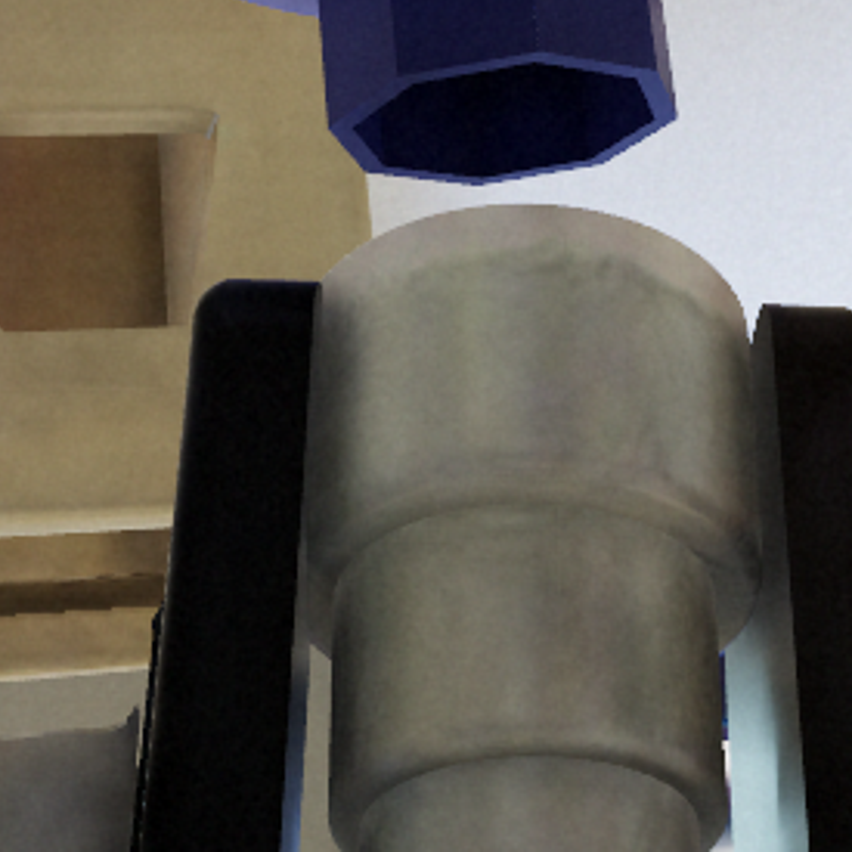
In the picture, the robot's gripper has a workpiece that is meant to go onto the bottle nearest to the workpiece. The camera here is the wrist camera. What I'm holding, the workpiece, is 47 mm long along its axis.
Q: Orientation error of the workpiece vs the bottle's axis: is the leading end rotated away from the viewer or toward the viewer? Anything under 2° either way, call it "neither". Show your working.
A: If it were straight, the workpiece would be seen about 75° from end-on
It's seen about 54° from end-on
Its back end leans 75 - 54 = 21° toward the viewer, so its leading end points away from the viewer
Answer: away

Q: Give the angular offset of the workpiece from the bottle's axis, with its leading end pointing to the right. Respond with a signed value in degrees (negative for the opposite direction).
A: +5

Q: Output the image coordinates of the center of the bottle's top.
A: (505, 125)

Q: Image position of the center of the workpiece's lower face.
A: (523, 342)

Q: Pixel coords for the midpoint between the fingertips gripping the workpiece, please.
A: (525, 376)

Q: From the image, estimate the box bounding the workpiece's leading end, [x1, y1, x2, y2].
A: [300, 199, 748, 465]

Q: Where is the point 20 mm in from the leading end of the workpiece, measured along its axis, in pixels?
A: (523, 637)

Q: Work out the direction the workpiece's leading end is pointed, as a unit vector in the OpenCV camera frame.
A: [-0.03, -0.75, 0.66]

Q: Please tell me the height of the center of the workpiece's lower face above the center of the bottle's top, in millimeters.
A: 14.0

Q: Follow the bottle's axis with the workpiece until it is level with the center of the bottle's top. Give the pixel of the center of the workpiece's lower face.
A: (500, 127)

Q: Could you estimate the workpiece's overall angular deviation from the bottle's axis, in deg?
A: 21
